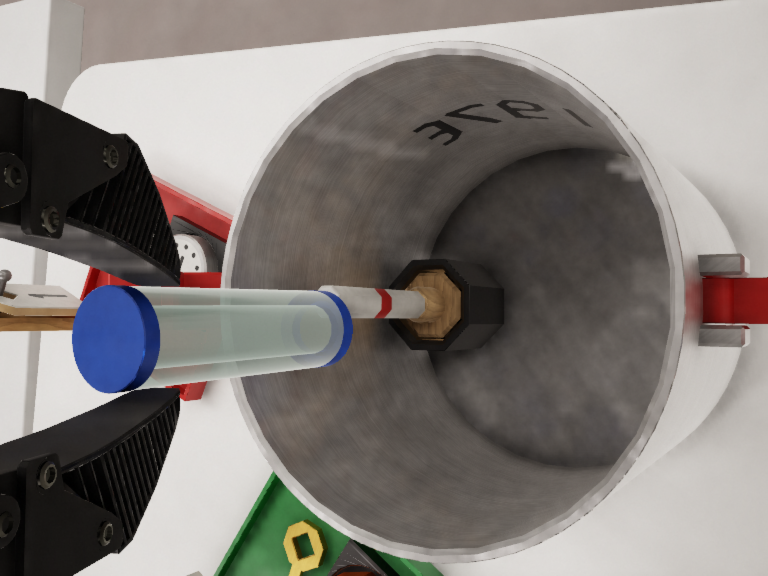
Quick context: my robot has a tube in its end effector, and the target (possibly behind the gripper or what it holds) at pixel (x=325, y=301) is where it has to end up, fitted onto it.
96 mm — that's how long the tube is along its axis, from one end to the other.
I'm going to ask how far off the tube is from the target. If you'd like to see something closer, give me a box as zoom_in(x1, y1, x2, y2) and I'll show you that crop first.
zoom_in(220, 270, 380, 430)
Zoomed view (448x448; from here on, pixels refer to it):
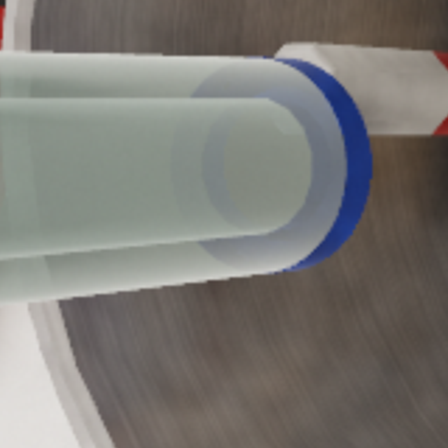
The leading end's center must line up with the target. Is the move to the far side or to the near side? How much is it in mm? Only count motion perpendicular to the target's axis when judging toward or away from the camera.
Near side, 1.0 mm
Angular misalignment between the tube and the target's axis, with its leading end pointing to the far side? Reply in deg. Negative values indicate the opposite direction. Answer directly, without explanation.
1
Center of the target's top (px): (295, 88)
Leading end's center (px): (283, 164)
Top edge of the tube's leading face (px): (283, 57)
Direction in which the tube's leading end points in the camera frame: [0.50, 0.02, 0.86]
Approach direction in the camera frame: [0.52, 0.04, 0.86]
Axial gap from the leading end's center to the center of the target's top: 1.2 mm
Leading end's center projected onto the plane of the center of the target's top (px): (288, 164)
